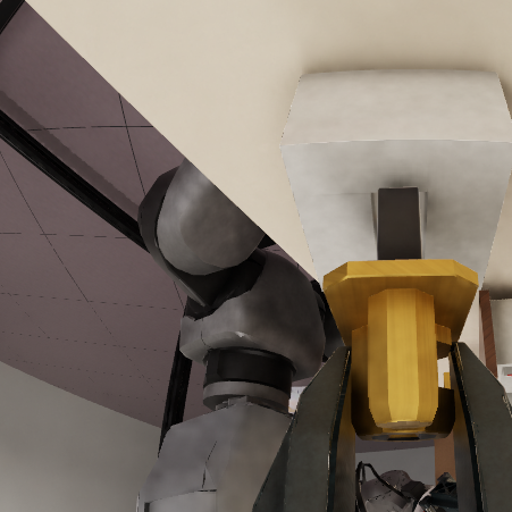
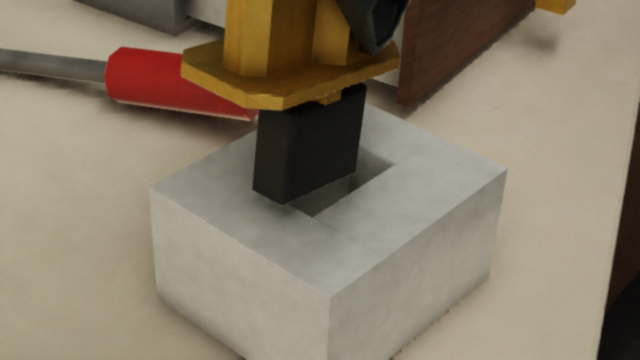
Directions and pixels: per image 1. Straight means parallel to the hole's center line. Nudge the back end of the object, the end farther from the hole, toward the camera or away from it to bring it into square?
Toward the camera
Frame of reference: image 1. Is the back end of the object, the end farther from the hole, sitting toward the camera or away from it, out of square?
Away from it
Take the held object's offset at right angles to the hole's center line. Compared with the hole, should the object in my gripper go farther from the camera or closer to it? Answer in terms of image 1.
It should go farther from the camera.
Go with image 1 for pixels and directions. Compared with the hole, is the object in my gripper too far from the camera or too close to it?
It's too close to the camera.
